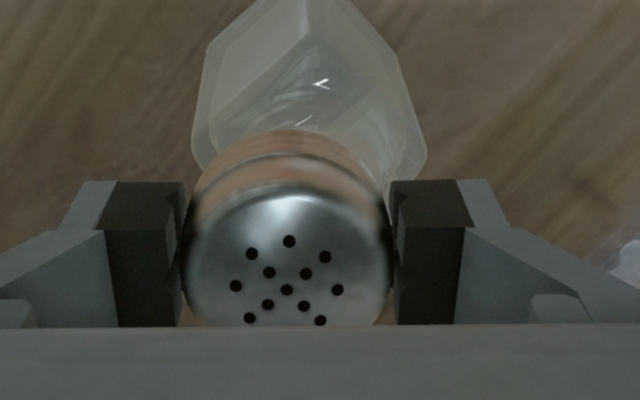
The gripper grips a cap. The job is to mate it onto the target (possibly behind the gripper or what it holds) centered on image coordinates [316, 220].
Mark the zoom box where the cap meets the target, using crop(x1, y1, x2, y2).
crop(110, 20, 490, 400)
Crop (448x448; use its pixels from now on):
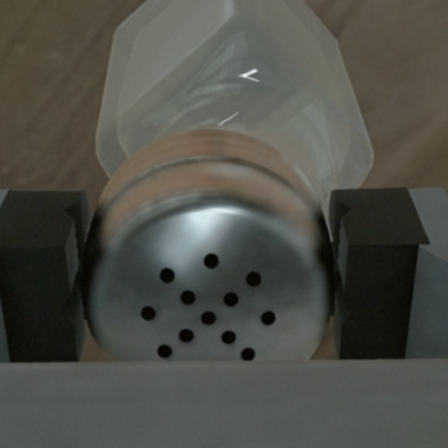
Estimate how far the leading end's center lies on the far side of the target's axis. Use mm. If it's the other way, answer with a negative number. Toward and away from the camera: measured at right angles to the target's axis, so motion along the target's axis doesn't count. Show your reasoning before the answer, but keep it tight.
Leading end at (209, 241), target at (243, 236)
Gap along the axis ≈ 2.0 mm
Pushed straight on, it lands at (209, 234)
Its miss has a component of 4.5 px toward the camera
Scale that way ≈ 6.08 px/mm
Offset = 4.5 / 6.08 = 0.7 mm
Answer: -0.7
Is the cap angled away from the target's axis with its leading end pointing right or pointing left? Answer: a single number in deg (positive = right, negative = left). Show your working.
Leading end at (209, 241)
20 mm back along its center line: (208, 308)
If it were straight, that would be at (210, 325)
The difference has a component of 1.3 px left
At about 8.39 px/mm, that's 1.3 / 8.39 = 0.2 mm
Its rear end leans asin(0.2 / 20) = 1° that way, so its leading end points right
Answer: 1
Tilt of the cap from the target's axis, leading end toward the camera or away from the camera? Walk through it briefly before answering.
Leading end at (209, 241)
20 mm back along its center line: (208, 308)
If it were straight, that would be at (210, 325)
The difference has a component of 16.6 px toward the camera
At about 6.9 px/mm, that's 16.6 / 6.9 = 2.4 mm
Its rear end leans asin(2.4 / 20) = 7° that way, so its leading end points away from the camera
Answer: Away
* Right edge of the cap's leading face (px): (325, 235)
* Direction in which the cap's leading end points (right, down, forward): [-0.03, -0.37, 0.93]
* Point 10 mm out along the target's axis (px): (246, 274)
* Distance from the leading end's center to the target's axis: 4.9 mm
